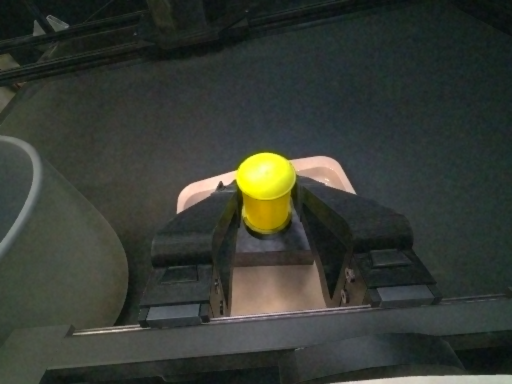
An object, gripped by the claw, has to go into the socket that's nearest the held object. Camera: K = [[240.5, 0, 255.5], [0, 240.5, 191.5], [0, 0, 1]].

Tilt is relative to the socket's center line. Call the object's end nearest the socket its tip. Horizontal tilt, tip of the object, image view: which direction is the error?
Left
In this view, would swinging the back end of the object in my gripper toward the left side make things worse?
No
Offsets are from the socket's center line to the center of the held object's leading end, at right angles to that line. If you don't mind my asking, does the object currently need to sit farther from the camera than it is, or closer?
closer
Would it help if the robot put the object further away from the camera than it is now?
No
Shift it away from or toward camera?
Toward
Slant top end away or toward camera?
away
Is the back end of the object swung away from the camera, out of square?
No
